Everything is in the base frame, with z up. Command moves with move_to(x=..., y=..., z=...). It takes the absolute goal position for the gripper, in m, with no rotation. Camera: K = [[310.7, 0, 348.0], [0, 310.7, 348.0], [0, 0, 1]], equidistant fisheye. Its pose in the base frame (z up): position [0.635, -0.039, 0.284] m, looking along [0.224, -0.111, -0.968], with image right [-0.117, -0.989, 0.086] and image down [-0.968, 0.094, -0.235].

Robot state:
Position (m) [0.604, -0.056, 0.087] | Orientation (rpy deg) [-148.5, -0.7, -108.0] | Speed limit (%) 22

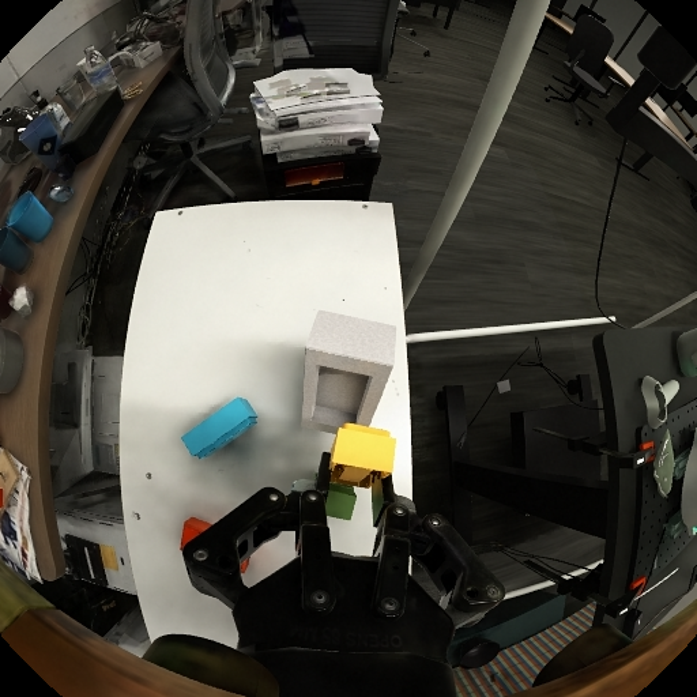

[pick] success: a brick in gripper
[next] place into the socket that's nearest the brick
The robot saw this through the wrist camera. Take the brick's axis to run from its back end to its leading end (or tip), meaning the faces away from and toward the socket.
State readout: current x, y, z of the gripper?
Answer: [0.604, -0.056, 0.087]
